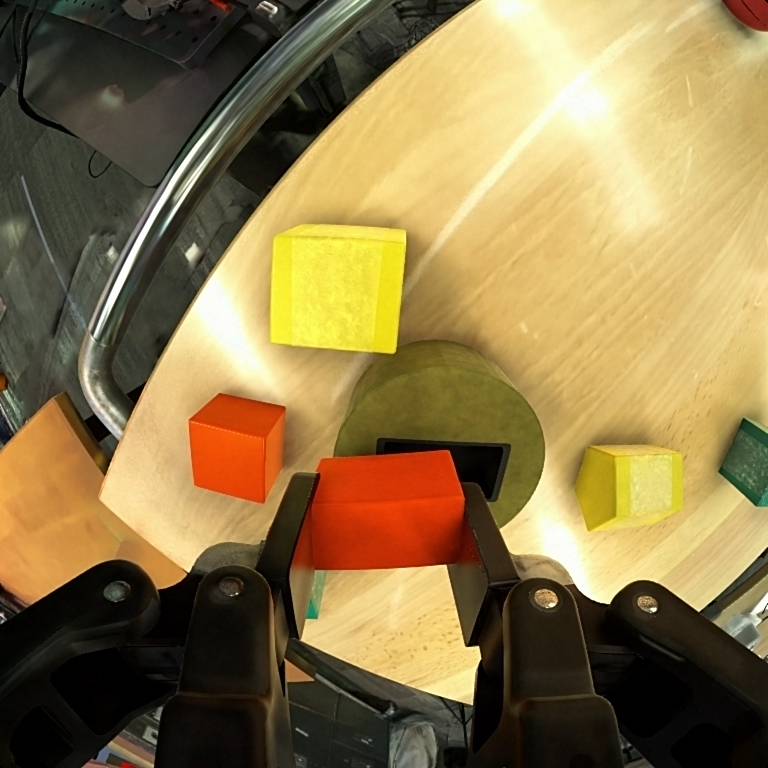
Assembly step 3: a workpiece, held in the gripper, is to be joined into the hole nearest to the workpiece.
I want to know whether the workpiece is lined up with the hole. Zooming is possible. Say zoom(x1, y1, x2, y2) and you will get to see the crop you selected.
zoom(280, 330, 650, 700)
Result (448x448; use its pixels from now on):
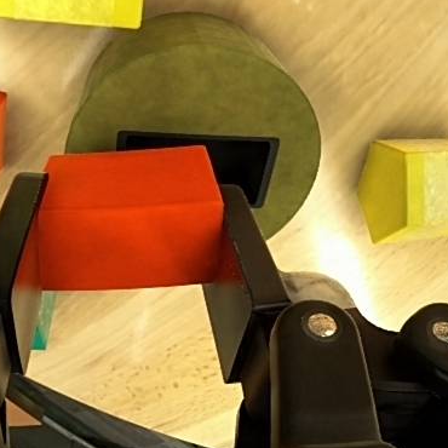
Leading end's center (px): [129, 183]
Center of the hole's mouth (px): [195, 172]
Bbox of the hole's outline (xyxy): [122, 135, 271, 204]
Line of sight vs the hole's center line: 34°
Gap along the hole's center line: 11.6 mm
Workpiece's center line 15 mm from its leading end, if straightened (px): [127, 222]
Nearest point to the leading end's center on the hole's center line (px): [200, 198]
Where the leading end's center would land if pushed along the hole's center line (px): [130, 158]
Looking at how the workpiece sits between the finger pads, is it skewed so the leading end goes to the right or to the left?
Right
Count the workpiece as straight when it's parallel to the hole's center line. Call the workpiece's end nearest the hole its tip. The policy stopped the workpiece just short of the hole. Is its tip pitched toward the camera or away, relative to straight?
Its tip is pitched away from the camera.
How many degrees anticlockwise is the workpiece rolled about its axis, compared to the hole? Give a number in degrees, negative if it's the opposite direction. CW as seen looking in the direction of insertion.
8
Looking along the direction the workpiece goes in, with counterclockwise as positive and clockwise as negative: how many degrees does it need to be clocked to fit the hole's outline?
-8°
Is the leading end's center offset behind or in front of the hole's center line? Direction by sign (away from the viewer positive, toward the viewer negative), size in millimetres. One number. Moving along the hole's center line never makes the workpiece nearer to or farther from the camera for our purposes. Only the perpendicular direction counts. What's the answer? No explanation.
-6.1
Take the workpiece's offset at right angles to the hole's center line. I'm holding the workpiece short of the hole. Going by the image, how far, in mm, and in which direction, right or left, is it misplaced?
17.1 mm, left
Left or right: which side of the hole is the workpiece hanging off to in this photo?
left
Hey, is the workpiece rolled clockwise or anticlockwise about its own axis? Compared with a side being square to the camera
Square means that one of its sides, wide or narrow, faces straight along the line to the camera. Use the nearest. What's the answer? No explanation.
Anticlockwise
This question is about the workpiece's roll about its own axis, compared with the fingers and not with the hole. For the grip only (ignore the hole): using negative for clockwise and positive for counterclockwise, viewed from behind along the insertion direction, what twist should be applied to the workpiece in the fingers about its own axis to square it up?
-9°
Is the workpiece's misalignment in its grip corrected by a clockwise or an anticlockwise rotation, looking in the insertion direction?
Clockwise
